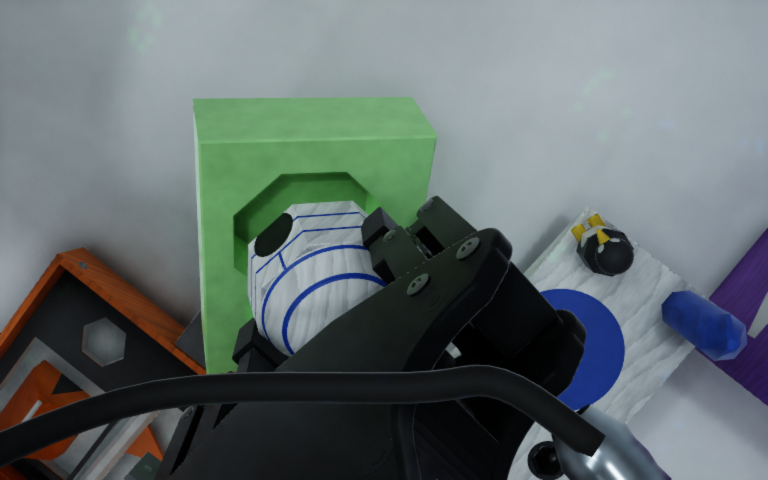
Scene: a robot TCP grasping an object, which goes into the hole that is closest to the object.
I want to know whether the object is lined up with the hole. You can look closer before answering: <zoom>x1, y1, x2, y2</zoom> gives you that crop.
<zoom>130, 110, 410, 390</zoom>
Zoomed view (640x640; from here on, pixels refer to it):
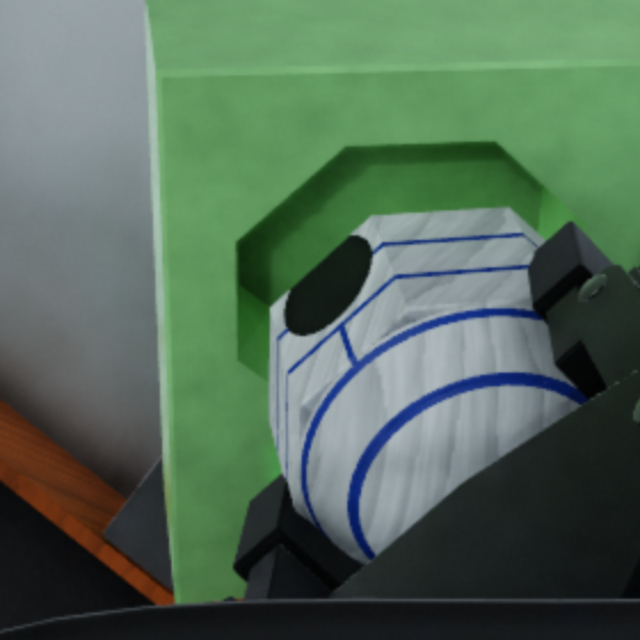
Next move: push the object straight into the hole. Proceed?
No. Swing the object's tail end 3 degrees left, pivoting on its leading end. Move the object 2.0 mm to the near side. Then push it straight in.
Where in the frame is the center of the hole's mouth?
(411, 291)
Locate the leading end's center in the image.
(431, 349)
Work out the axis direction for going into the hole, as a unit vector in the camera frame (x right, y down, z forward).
[-0.26, -0.58, 0.77]
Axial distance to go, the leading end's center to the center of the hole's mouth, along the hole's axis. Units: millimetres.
9.1 mm
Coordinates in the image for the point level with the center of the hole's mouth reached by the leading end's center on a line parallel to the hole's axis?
(417, 303)
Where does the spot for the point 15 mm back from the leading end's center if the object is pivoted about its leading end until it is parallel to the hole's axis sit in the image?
(456, 431)
